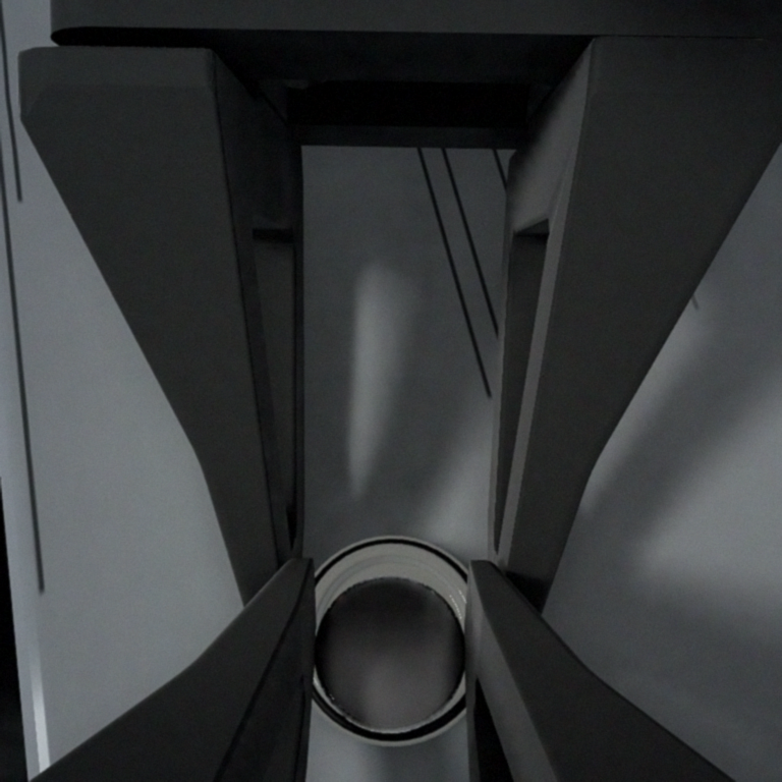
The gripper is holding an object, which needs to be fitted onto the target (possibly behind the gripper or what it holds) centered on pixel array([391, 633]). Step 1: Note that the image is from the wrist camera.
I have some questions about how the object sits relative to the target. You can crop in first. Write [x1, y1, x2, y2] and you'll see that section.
[160, 352, 590, 782]
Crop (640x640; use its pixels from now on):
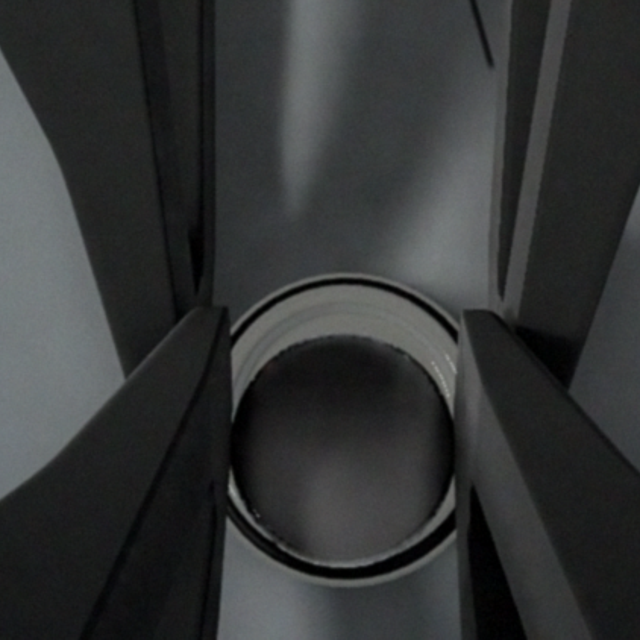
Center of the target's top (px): (345, 419)
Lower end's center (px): (342, 448)
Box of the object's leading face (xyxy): [231, 337, 453, 567]
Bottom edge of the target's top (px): (345, 565)
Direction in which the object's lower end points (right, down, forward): [-0.01, 0.41, 0.91]
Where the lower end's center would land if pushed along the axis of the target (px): (343, 450)

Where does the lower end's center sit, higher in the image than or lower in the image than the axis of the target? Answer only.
Lower

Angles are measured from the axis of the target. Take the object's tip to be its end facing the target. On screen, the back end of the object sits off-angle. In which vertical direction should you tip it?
Down

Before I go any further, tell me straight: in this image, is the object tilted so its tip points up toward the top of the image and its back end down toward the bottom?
No

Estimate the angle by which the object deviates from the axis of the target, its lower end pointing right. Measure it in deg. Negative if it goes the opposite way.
-1
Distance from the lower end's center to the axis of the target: 2.8 mm
